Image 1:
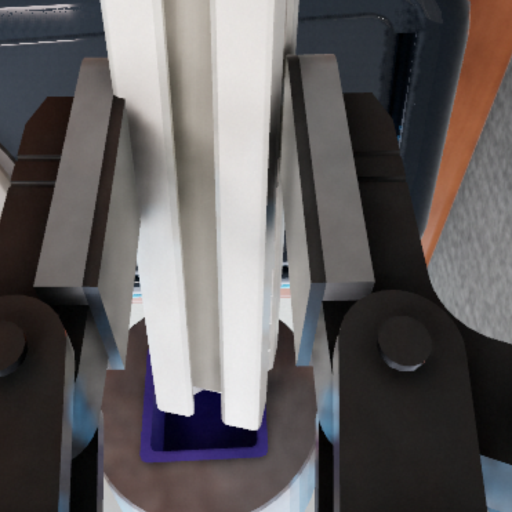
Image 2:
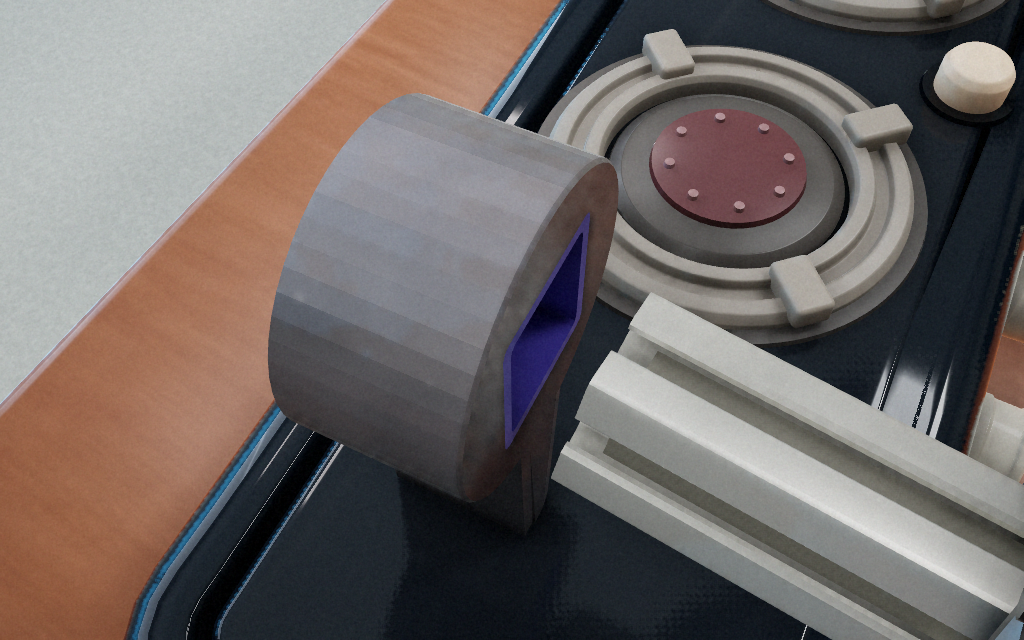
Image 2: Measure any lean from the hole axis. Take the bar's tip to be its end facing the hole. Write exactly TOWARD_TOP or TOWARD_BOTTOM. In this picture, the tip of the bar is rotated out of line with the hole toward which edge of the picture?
TOWARD_TOP

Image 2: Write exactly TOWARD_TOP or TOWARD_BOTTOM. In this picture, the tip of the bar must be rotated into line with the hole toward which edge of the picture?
TOWARD_BOTTOM

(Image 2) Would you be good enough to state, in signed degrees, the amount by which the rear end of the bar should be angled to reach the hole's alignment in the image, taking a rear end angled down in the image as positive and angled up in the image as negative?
-6.1°

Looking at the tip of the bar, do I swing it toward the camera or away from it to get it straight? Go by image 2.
Away

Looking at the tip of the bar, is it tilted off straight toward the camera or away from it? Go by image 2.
Toward

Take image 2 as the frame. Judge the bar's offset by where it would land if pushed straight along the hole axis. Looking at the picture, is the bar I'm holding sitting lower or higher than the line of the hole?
lower

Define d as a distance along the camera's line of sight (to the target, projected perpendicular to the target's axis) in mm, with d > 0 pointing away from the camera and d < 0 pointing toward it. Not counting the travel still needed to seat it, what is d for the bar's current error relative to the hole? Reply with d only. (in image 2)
-1.9
